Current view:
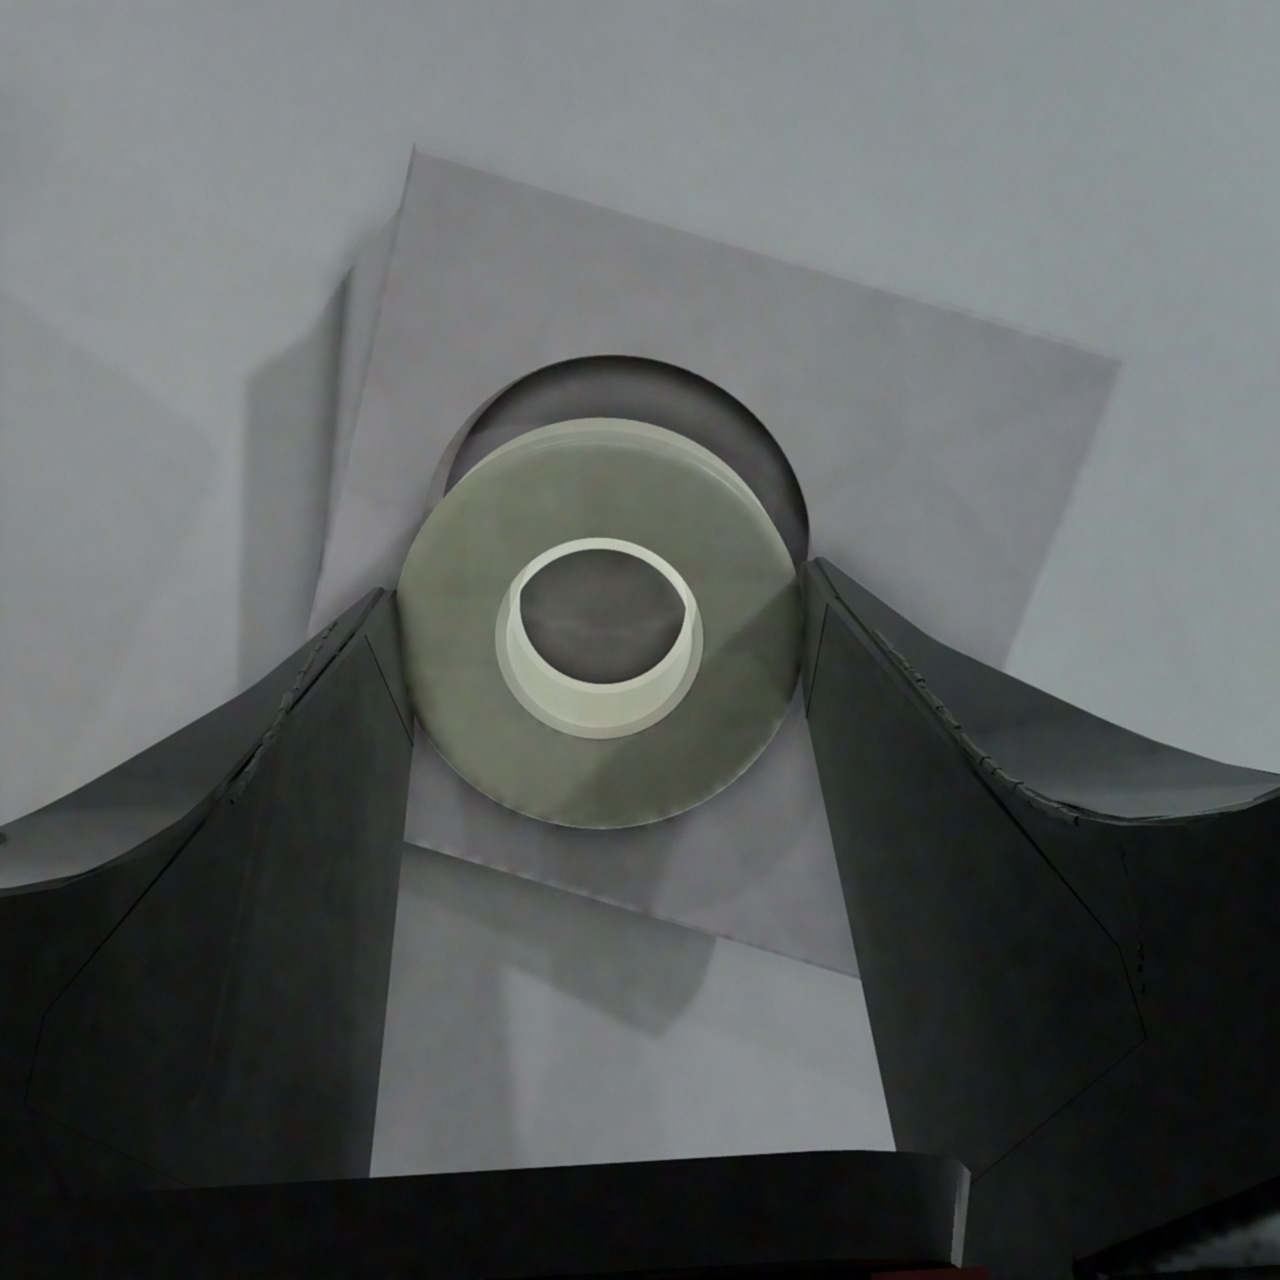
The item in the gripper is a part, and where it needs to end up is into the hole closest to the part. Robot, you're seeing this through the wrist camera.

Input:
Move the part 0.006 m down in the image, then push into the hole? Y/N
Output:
No. That move goes the wrong way. Tilt the part's back end 5.5° left, pivoting on its leading end. Shift the part 0.006 m up in the image. Then slide it straight in.
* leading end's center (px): x=602, y=603
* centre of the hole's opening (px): x=613, y=556
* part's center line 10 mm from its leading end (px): x=600, y=623
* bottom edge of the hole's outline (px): x=614, y=741
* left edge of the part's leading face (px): x=417, y=603
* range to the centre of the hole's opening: 16.5 cm
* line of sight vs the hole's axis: 13.7°

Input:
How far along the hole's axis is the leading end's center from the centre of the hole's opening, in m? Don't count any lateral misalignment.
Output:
Hard to tell from nearly end-on: probably 0.000 to 0.017 m. A side view would help.
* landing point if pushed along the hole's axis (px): x=605, y=597
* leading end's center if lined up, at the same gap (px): x=610, y=561
